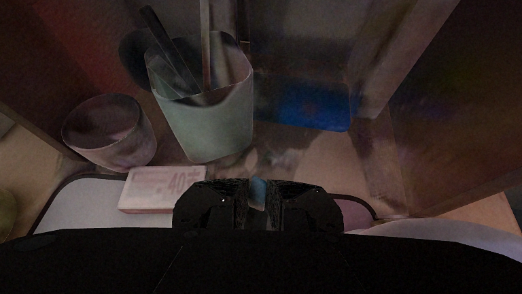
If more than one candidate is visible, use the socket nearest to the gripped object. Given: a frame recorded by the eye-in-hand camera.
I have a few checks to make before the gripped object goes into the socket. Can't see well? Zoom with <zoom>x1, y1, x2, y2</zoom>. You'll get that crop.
<zoom>200, 150, 310, 260</zoom>
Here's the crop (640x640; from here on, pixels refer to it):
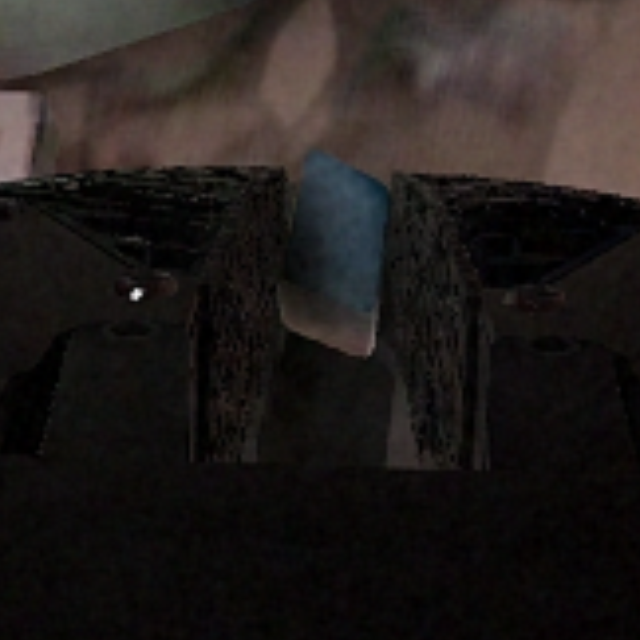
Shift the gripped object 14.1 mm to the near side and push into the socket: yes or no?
No. Tilt the gripped object's upper end 4° to the near side, pivoting on its leading end. Then make that move, and slide it straight in.
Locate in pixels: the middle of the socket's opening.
[331, 401]
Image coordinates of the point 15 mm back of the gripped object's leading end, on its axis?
[339, 229]
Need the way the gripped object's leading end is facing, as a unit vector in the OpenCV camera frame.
[-0.03, 0.59, 0.81]
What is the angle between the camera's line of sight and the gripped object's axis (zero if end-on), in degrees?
23°
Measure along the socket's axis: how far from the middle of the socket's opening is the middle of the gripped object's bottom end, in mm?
Unclear when looking along the axis: roughly 0 to 16 mm. A side view would settle it.
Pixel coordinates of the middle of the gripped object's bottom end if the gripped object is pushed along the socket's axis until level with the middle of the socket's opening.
[336, 294]
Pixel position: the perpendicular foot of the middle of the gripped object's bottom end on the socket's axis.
[331, 388]
